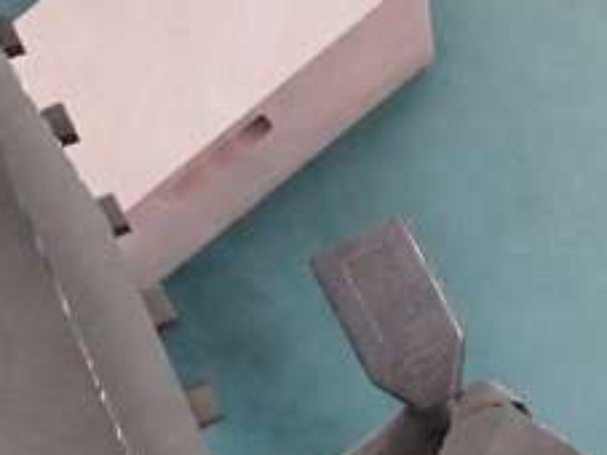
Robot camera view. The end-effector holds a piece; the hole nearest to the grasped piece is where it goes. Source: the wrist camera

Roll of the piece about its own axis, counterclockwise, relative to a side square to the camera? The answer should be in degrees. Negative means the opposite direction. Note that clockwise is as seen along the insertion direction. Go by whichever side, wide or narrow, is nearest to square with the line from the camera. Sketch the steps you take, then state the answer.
Across its leading end, its midline runs from x=308, y=259 to x=403, y=210
Square to the camera, that would run from x=308, y=259 to x=403, y=211
So it's rolled about 2° counterclockwise
Final answer: 2

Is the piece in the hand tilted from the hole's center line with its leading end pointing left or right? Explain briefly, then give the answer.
Leading end at x=355, y=235
30 mm back along its center line: x=439, y=397
If it were straight, that would be at x=469, y=377
The difference has a component of 36.1 px left
At about 6.05 px/mm, that's 36.1 / 6.05 = 6.0 mm
Its tail end leans asin(6.0 / 30) = 12° that way, so its leading end points right
Final answer: Right

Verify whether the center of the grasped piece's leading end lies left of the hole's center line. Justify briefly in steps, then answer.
Leading end at x=355, y=235, hole at x=215, y=163
Gap along the axis ≈ 22.5 mm
Pushed straight in, it lands at x=269, y=127
Its miss has a component of 64.8 px right
Scale that way ≈ 6.18 px/mm
Offset = 64.8 / 6.18 = 10.5 mm
Final answer: No

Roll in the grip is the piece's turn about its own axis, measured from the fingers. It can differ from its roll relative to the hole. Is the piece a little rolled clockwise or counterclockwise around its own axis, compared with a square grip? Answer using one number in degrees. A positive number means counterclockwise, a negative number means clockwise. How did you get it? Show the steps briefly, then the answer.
Across its leading end, its midline runs from x=308, y=259 to x=403, y=210
Square in the fingers, that would run from x=312, y=259 to x=400, y=210
So it's rolled about 15° clockwise
Final answer: -15

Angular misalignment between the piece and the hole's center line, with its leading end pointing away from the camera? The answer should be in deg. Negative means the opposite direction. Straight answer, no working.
-1

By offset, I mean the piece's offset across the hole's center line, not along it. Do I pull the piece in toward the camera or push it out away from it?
Pull it in toward the camera, 4.0 mm.

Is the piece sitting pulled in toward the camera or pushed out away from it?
Pushed out away from the camera, 4.0 mm.

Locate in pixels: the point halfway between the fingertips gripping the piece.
x=455, y=409

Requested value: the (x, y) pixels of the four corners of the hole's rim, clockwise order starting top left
x=150, y=203, x=261, y=112, x=276, y=126, x=172, y=210

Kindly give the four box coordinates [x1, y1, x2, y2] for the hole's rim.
[150, 112, 276, 210]

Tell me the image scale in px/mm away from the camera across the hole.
1.4

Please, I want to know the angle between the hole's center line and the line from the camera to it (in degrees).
77°

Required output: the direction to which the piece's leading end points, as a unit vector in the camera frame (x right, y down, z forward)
[-0.46, -0.89, -0.04]

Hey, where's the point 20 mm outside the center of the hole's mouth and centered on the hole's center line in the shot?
x=294, y=261

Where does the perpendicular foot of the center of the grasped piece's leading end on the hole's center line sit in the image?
x=303, y=273
